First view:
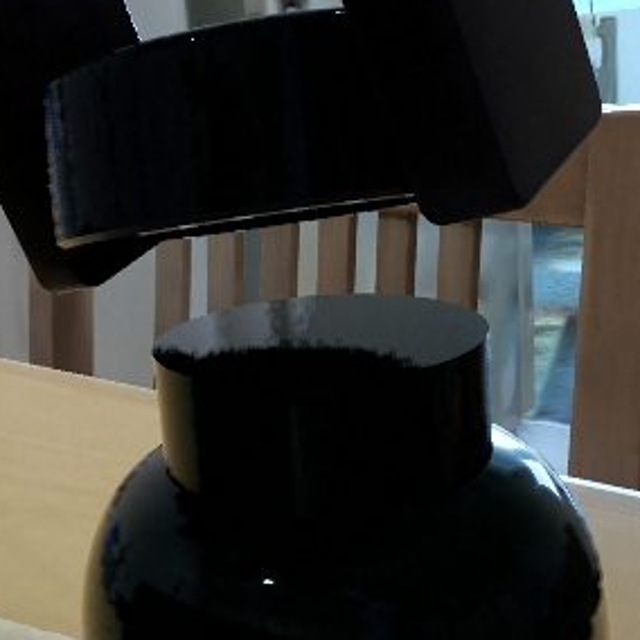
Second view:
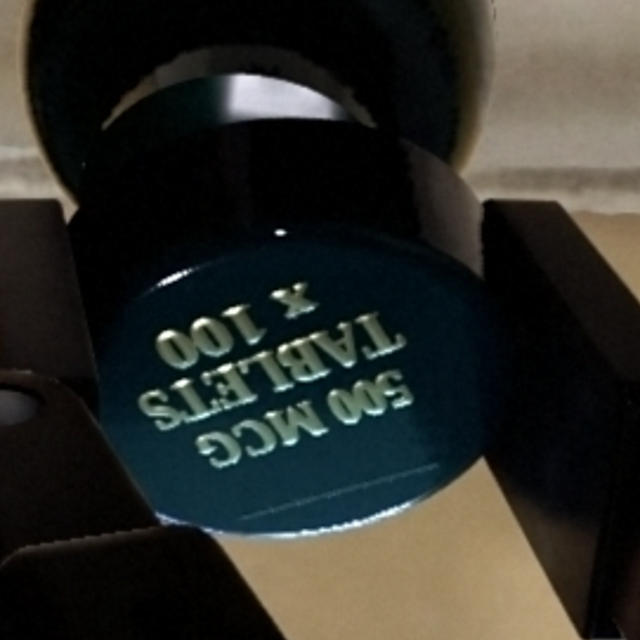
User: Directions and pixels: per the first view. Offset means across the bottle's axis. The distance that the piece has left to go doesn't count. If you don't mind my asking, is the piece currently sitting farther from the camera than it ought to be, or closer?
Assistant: farther
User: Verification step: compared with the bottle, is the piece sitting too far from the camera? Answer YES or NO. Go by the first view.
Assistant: YES
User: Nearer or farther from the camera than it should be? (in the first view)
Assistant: farther
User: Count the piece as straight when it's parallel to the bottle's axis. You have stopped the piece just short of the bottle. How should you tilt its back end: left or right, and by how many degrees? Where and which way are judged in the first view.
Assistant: Right, 3°
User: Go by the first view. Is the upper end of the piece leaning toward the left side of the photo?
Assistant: Yes
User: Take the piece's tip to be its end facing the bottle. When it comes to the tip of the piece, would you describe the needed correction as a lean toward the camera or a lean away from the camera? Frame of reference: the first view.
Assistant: Away
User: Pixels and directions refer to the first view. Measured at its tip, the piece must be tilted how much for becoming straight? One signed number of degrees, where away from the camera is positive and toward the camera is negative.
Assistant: +10°
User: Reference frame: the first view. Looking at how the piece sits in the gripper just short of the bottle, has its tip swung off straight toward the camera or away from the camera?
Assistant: Its tip has swung 10° toward the camera.
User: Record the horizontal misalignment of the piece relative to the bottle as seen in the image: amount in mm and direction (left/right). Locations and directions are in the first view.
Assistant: 2.8 mm left
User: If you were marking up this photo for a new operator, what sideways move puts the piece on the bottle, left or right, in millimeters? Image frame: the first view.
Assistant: Right, 2.8 mm
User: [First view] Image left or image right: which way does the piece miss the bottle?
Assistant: Image left
